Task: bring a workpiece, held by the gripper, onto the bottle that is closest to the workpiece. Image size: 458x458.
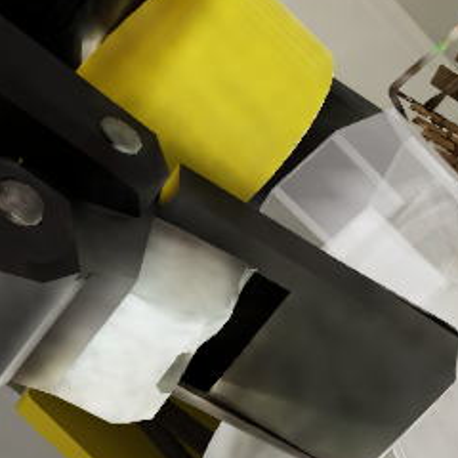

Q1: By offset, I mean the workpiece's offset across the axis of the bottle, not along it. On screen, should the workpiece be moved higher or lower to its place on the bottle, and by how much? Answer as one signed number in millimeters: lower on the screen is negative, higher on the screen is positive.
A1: +4.4 mm
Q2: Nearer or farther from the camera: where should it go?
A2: nearer
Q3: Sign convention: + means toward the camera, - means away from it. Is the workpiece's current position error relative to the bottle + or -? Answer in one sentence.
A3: The error is -.
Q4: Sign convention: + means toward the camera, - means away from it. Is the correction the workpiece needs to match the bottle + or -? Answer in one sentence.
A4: The correction is +.
